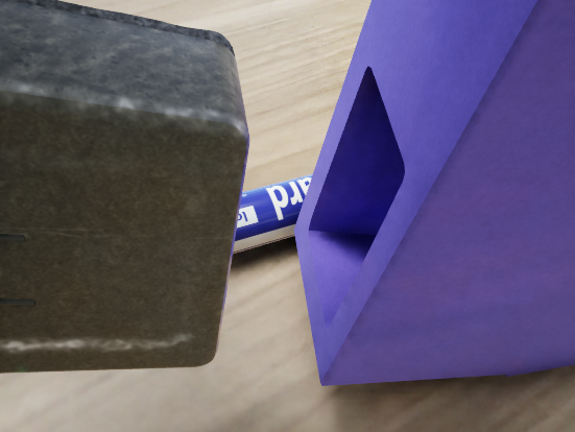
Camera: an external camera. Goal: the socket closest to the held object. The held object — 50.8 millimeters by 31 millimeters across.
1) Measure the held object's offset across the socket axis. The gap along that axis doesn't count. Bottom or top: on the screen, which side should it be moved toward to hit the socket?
top

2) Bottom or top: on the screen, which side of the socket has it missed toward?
bottom

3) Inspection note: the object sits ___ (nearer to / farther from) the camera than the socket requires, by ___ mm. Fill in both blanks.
Nearer to, 16.3 mm

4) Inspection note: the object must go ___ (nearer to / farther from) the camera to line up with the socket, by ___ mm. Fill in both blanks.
Farther from, 16.3 mm
